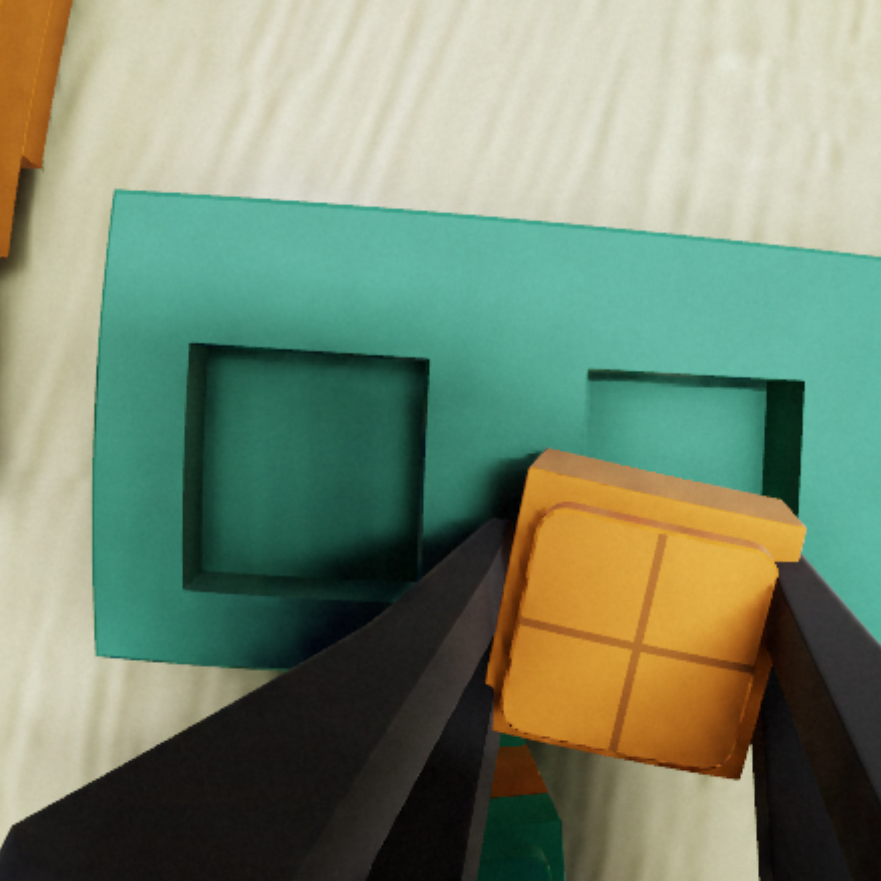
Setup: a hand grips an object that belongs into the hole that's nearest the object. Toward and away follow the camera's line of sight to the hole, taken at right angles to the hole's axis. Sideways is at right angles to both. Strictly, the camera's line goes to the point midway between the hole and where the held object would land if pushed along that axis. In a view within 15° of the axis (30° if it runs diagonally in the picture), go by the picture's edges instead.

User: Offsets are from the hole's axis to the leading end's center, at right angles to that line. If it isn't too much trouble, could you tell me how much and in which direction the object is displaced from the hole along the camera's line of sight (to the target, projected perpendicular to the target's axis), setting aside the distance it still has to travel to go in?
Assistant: 3 mm toward the camera

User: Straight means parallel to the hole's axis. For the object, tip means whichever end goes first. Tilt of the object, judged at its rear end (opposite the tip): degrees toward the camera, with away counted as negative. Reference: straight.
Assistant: 12°

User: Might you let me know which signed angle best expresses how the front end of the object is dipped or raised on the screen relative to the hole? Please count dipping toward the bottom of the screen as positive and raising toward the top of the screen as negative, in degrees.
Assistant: -10°

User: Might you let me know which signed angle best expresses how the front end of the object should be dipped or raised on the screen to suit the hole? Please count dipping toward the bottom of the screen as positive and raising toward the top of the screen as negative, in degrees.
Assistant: +10°

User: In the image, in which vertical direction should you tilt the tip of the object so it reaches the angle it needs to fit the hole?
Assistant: Down

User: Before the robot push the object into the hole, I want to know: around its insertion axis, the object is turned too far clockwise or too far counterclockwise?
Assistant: Too far clockwise

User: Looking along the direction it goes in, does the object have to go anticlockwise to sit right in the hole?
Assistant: Yes

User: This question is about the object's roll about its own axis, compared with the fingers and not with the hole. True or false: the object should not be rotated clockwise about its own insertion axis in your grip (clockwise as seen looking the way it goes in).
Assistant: True

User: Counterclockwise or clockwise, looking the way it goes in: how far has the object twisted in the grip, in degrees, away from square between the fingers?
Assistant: clockwise, 10 degrees

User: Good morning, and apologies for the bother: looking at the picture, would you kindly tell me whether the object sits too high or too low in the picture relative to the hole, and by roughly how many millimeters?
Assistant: Too low, by 16 mm

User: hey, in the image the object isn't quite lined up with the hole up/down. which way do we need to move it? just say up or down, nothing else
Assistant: up

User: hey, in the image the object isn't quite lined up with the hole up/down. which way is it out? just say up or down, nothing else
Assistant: down
